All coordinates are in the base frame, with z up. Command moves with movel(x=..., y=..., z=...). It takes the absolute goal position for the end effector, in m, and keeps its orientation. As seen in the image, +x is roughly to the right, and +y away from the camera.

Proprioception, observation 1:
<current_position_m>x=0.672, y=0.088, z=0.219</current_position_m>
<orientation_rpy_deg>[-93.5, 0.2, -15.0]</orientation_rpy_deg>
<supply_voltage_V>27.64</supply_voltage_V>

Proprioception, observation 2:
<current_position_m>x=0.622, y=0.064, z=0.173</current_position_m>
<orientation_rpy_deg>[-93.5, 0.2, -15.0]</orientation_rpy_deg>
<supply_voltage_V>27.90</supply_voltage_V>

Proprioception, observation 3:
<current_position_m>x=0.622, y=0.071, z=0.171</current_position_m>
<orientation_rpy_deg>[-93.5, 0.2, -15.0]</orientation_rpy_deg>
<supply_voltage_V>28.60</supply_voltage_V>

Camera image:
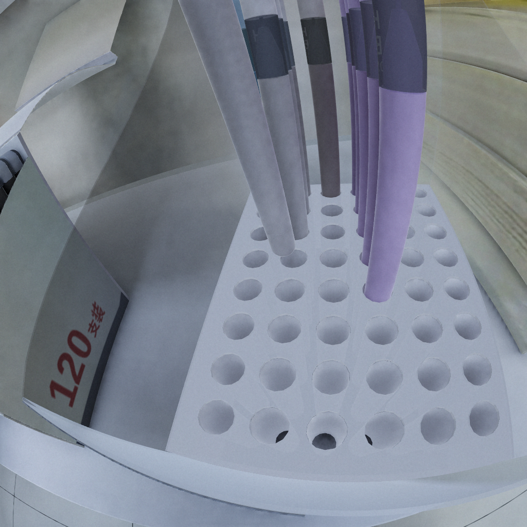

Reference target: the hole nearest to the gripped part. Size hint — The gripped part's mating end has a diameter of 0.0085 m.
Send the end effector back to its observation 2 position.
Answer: movel(x=0.622, y=0.064, z=0.173)
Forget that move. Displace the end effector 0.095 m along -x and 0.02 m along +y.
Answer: movel(x=0.527, y=0.091, z=0.171)
